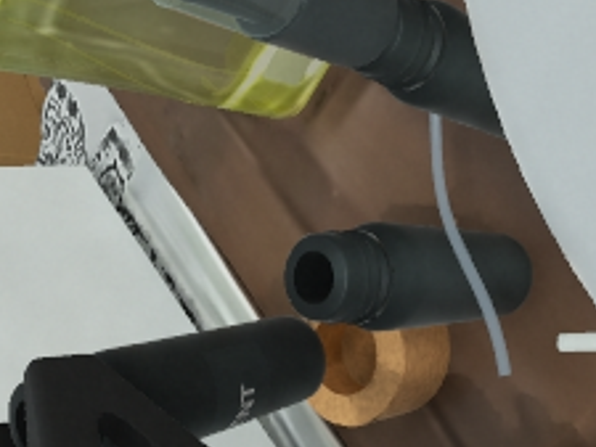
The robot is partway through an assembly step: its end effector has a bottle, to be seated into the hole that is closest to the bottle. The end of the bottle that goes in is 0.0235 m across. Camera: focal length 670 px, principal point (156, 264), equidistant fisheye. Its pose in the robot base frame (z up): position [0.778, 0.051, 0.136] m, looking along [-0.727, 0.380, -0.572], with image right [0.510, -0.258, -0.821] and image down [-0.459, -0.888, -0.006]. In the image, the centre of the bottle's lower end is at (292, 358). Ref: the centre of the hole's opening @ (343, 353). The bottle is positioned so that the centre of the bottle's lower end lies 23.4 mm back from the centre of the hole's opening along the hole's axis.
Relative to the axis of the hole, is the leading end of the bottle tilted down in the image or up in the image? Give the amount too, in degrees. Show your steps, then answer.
Leading end at (292, 358)
50 mm back along its center line: (153, 396)
If it were straight, that would be at (134, 376)
The difference has a component of 21.7 px down in the image
At about 4.6 px/mm, that's 21.7 / 4.6 = 4.7 mm
Its back end leans asin(4.7 / 50) = 5° that way, so its leading end points up in the image
=> up, 5°

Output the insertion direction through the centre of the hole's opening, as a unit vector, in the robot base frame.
[0.00, 0.00, -1.00]

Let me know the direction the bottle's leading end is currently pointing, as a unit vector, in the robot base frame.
[-0.09, 0.12, -0.99]

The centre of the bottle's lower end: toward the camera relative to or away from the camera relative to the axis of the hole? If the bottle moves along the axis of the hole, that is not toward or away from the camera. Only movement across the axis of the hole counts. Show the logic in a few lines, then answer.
Leading end at (292, 358), hole at (343, 353)
Gap along the axis ≈ 23.4 mm
Pushed straight in, it lands at (347, 350)
Its miss has a component of 4.8 px toward the camera
Scale that way ≈ 2.63 px/mm
Offset = 4.8 / 2.63 = 1.8 mm
=> toward

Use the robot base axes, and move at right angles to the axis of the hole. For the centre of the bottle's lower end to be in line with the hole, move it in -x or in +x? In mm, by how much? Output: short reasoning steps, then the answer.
Move down in the image ≈ 0.6 mm, along [-0.28, -0.96, 0.00]
Move away from the camera ≈ 1.8 mm, along [-0.96, 0.28, 0.00]
x: 0.6 × -0.28 + 1.8 × -0.96 = -1.9 mm
=> -x, 1.9 mm

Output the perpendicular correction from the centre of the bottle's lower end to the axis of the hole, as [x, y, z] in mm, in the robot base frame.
[-1.9, 0.0, 0.0]

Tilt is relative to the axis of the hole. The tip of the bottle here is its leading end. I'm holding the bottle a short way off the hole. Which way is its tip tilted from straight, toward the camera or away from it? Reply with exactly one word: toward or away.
away
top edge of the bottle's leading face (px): (284, 315)
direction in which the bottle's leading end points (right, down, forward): [0.74, -0.06, 0.67]
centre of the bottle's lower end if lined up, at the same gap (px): (287, 360)
